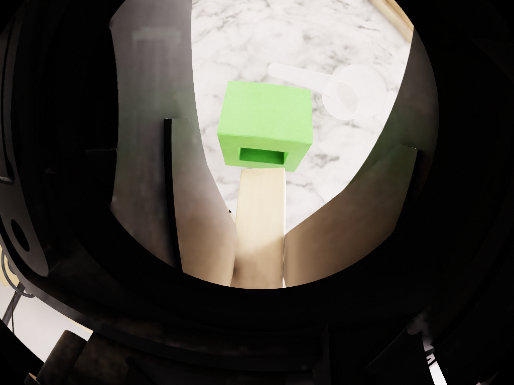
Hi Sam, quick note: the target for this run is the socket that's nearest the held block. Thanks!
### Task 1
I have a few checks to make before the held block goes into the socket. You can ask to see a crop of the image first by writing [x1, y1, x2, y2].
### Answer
[170, 90, 400, 320]
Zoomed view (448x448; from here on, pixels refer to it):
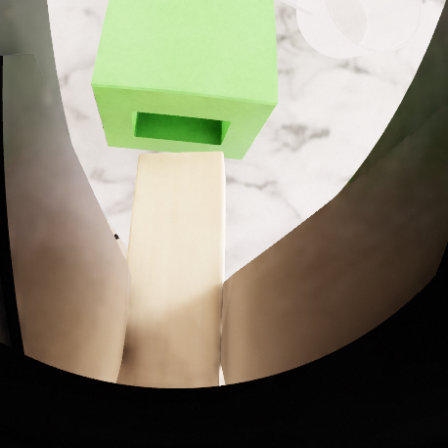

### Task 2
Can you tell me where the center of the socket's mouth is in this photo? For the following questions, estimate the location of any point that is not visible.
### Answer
(179,129)

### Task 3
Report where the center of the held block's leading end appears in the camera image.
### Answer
(183,164)

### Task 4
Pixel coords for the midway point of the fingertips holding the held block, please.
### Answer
(170,297)

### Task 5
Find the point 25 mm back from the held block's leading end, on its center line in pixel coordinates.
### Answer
(179,241)

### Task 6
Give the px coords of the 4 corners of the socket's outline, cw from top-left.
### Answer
(131,111), (231,121), (220,145), (133,136)

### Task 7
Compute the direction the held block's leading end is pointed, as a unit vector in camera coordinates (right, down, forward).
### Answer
[0.06, -0.89, 0.45]

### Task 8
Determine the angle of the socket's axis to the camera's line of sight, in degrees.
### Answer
66.1

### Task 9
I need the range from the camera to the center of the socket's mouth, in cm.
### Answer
12.8 cm

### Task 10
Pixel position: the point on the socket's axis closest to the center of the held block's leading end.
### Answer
(176,163)

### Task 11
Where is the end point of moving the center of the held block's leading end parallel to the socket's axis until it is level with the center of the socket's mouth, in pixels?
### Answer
(186,130)

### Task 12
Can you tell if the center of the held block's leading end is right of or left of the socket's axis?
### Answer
right

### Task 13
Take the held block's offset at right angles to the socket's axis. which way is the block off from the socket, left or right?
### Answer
right

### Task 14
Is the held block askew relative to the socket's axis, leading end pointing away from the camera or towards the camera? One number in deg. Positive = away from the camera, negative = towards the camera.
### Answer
+12.6

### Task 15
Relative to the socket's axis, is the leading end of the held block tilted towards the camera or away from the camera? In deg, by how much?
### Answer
12.6° away

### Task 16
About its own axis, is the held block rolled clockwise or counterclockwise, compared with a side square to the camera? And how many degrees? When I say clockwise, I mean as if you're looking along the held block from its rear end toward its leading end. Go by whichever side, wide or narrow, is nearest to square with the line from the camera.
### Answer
9.1° counterclockwise

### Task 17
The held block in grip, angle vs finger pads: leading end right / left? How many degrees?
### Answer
0.2° left

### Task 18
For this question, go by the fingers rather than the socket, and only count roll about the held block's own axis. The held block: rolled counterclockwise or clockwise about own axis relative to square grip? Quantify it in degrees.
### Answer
12.3° counterclockwise

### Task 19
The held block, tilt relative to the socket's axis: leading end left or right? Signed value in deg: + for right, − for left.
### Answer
-1.4

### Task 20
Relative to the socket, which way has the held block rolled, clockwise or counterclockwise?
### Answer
counterclockwise

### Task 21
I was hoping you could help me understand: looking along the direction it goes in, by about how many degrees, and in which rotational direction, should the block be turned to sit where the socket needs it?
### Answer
12.6° clockwise
